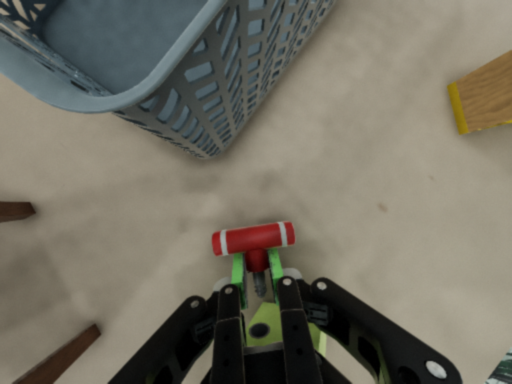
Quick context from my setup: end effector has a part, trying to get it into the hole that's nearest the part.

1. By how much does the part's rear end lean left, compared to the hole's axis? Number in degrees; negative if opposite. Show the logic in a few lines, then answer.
Leading end at [261, 296]
50 mm back along its center line: [253, 234]
If it were straight, that would be at [254, 234]
The difference has a component of 1.1 px left
At about 1.24 px/mm, that's 1.1 / 1.24 = 0.9 mm
Its rear end leans asin(0.9 / 50) = 1° that way, so its leading end points right
=> 1

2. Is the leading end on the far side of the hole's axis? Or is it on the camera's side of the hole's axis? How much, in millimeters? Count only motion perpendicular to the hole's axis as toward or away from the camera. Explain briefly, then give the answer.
Leading end at [261, 296], hole at [259, 330]
Gap along the axis ≈ 21.7 mm
Pushed straight in, it lands at [264, 323]
Its miss has a component of 5.6 px away from the camera
Scale that way ≈ 0.92 px/mm
Offset = 5.6 / 0.92 = 6.1 mm
=> far side, 6.1 mm

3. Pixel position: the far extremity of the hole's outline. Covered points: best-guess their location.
[258, 323]

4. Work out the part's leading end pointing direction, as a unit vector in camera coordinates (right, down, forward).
[0.13, 0.99, -0.02]

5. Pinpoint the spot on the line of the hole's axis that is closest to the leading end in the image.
[256, 301]
